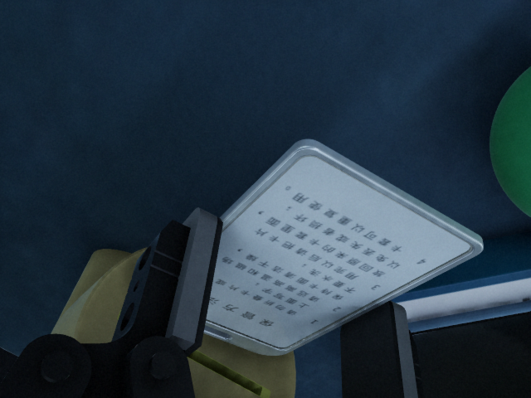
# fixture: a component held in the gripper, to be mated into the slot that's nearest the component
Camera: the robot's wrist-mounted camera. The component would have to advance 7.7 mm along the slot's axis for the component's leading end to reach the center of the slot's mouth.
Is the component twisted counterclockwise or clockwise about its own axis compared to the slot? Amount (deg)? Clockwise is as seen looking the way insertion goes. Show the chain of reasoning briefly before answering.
Across its leading end, its midline runs from (148, 308) to (263, 352)
Matched to the slot, that would run from (151, 301) to (262, 360)
So it's rolled about 7° counterclockwise
Answer: Counterclockwise, 7°
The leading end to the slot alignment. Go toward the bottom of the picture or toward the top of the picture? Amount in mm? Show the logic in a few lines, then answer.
Leading end at (208, 331), slot at (198, 357)
Gap along the axis ≈ 7.7 mm
Pushed straight in, it lands at (198, 336)
Its miss has a component of 18.7 px toward the top of the picture
Scale that way ≈ 2.86 px/mm
Offset = 18.7 / 2.86 = 6.5 mm
Answer: Down, 6.5 mm
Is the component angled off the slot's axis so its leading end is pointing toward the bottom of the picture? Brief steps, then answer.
Leading end at (208, 331)
50 mm back along its center line: (290, 274)
If it were straight, that would be at (295, 288)
The difference has a component of 15.0 px toward the top of the picture
At about 3.58 px/mm, that's 15.0 / 3.58 = 4.2 mm
Its back end leans asin(4.2 / 50) = 5° that way, so its leading end points toward the bottom of the picture
Answer: Yes
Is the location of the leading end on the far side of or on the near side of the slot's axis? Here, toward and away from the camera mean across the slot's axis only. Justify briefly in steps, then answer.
Leading end at (208, 331), slot at (198, 357)
Gap along the axis ≈ 7.7 mm
Pushed straight in, it lands at (198, 336)
Its miss has a component of 7.4 px to the far side
Scale that way ≈ 2.47 px/mm
Offset = 7.4 / 2.47 = 3.0 mm
Answer: Far side
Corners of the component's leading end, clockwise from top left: (149, 304), (264, 348), (263, 356), (147, 312)
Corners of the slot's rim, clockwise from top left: (131, 314), (262, 387), (260, 396), (127, 324)
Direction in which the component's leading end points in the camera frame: [-0.54, 0.50, 0.68]
